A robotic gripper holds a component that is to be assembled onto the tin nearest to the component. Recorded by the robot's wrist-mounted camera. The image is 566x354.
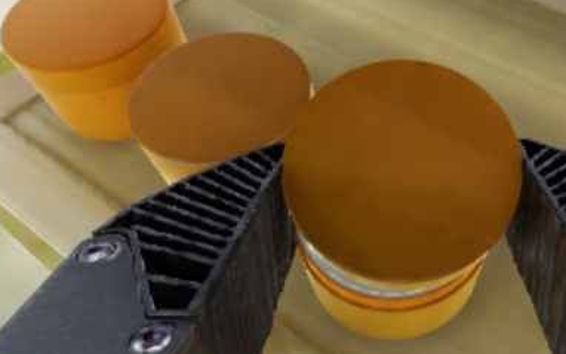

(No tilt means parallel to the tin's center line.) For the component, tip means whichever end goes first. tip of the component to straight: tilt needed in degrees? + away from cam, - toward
-15°
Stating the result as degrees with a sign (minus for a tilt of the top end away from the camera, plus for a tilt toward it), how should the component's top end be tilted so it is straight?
-15°
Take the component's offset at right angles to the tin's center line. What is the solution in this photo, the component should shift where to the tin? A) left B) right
A
